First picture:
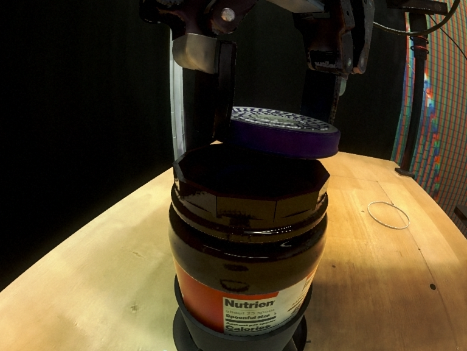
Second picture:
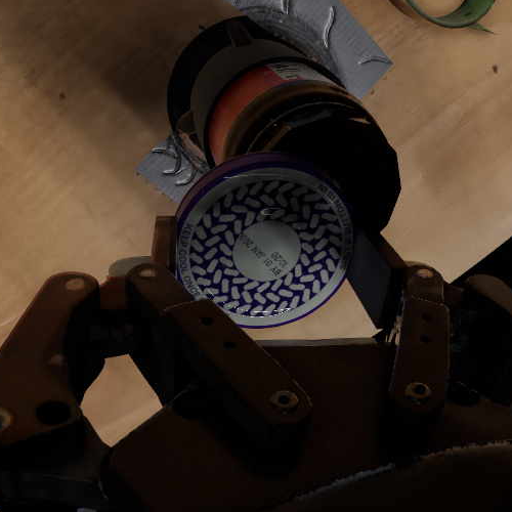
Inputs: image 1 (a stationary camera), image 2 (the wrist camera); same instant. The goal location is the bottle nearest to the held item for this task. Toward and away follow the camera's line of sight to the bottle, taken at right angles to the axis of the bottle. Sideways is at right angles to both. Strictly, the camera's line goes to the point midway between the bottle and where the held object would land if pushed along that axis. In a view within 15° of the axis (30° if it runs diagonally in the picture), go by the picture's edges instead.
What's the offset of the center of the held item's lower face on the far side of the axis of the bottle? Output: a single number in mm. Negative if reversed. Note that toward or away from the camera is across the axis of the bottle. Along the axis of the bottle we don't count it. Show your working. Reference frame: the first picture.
The first picture: leading end at [272, 135], bottle at [251, 161]
The second picture: leading end at [263, 240], bottle at [328, 195]
Let g be the gap along the axis, d the offset away from the first picture's camera, and s the offset to the right in the first picture
s ≈ 8.2 mm
In the first picture it looks 13.8 mm out along the axis: 0.94 g + 0.33 d - 0.02 s = 13.8
In the second picture it looks -28.5 mm across the axis (right is positive): -0.99 d - 0.13 s = -28.5
Solving: g = 5.1 mm, d = 27.7 mm
Answer: 27.7
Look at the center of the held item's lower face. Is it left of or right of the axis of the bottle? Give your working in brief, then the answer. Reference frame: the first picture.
Leading end at [272, 135], bottle at [251, 161]
Gap along the axis ≈ 5.1 mm
Pushed straight on, it lands at [271, 144]
Its miss has a component of 18.3 px right
Scale that way ≈ 2.23 px/mm
Offset = 18.3 / 2.23 = 8.2 mm
Answer: right
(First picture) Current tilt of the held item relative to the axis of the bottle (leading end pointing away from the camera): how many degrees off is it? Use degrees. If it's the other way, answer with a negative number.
1
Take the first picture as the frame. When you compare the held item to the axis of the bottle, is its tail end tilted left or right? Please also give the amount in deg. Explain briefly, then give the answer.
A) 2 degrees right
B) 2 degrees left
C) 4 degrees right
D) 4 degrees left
Leading end at [272, 135]
10 mm back along its center line: [275, 115]
If it were straight, that would be at [273, 115]
The difference has a component of 1.5 px right
At about 2.02 px/mm, that's 1.5 / 2.02 = 0.7 mm
Its tail end leans asin(0.7 / 10) = 4° that way, so its leading end points left
Answer: C
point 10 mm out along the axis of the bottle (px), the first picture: [253, 135]
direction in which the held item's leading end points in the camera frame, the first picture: [-0.10, 0.90, 0.43]
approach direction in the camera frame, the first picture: [-0.02, 0.92, 0.40]
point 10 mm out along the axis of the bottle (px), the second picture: [337, 208]
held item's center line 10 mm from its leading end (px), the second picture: [267, 254]
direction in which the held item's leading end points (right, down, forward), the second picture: [0.02, -0.43, 0.90]
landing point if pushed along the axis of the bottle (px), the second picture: [260, 233]
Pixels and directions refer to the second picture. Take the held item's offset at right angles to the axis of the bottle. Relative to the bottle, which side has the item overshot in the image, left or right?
Left
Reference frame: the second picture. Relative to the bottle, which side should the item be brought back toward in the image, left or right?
Right
